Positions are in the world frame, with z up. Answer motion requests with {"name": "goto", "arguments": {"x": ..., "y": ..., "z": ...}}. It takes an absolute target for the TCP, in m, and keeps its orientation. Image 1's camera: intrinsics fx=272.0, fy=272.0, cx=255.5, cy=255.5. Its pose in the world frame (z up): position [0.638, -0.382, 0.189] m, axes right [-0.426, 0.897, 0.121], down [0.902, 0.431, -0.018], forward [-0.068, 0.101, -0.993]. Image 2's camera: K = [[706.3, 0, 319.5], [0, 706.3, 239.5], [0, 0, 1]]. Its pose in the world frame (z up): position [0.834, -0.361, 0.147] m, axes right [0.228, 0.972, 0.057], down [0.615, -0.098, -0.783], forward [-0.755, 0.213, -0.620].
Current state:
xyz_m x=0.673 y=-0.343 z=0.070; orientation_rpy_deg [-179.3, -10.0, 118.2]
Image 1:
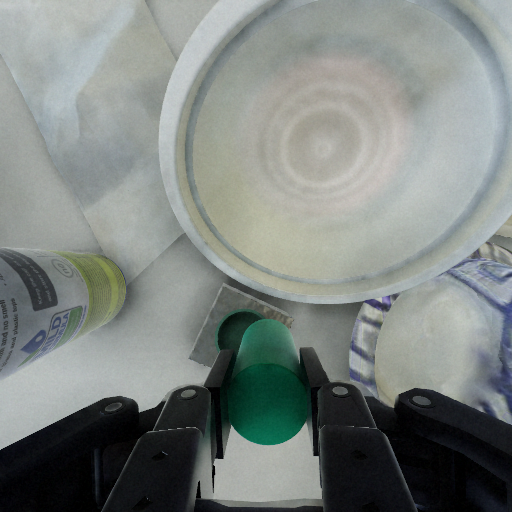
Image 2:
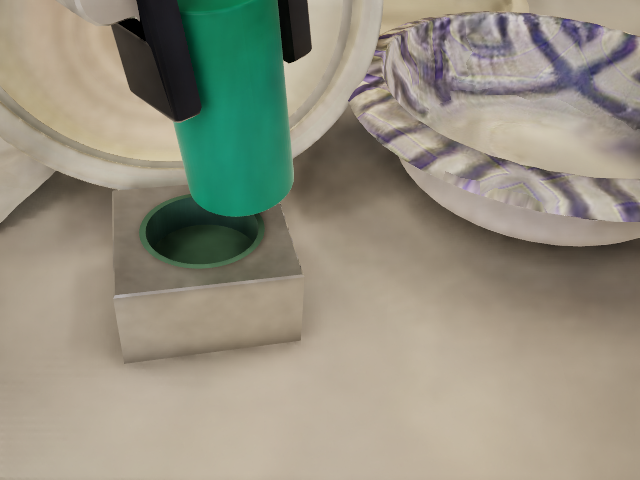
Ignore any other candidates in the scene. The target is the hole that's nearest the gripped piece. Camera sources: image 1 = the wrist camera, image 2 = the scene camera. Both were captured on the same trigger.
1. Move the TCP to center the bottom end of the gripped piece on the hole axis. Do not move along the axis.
{"name": "goto", "arguments": {"x": 0.678, "y": -0.355, "z": 0.070}}
